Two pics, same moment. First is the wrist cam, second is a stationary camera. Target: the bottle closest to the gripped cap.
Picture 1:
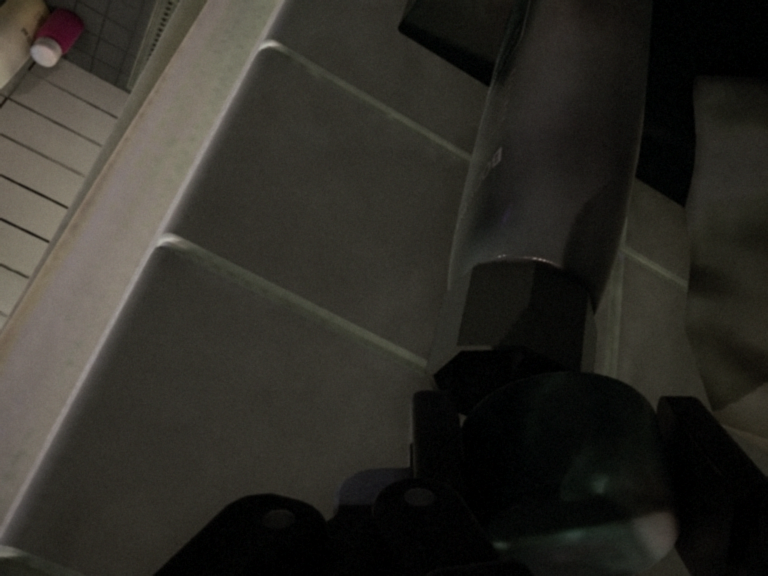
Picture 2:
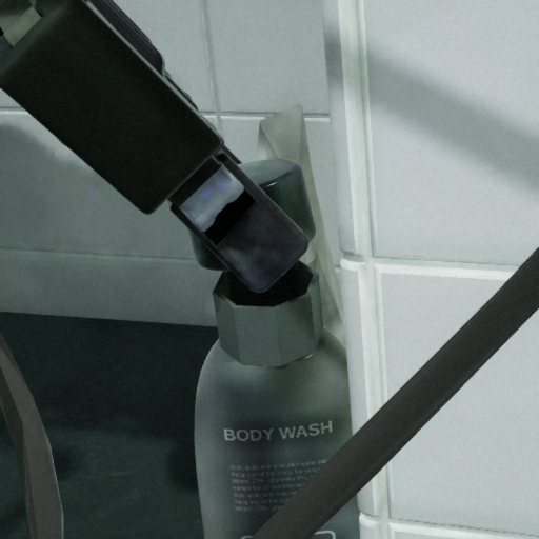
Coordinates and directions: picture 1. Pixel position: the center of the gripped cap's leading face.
[555, 427]
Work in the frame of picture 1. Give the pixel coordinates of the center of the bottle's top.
[507, 392]
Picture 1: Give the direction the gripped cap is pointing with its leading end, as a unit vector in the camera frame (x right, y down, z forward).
[0.00, -0.72, 0.69]
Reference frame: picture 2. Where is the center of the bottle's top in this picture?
[265, 281]
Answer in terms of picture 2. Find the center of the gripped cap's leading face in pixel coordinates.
[256, 250]
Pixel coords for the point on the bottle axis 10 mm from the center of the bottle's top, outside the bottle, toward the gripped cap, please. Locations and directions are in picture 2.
[262, 252]
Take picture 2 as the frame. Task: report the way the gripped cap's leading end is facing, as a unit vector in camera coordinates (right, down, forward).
[0.22, 0.92, 0.31]
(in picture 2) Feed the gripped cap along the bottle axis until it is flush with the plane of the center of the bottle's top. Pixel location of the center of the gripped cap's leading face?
[258, 266]
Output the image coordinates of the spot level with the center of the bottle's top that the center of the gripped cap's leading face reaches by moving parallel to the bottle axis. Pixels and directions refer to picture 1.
[558, 402]
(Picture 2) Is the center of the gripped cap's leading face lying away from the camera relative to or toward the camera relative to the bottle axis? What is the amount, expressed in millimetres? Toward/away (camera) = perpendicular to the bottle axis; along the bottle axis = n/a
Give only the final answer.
away, 9.4 mm
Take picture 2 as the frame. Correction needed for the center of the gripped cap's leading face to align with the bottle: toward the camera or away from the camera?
toward
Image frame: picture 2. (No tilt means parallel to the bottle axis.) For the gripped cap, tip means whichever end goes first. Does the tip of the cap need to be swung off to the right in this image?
No.
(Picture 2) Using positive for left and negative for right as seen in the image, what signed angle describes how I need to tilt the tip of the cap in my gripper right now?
7°
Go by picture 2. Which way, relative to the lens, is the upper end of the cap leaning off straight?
Away from the lens
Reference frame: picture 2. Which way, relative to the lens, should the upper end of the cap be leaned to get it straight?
Toward the lens
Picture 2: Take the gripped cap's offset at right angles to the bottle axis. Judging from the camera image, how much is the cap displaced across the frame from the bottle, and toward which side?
1.6 mm toward the left
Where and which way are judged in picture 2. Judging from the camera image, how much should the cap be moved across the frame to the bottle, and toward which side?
1.6 mm toward the right
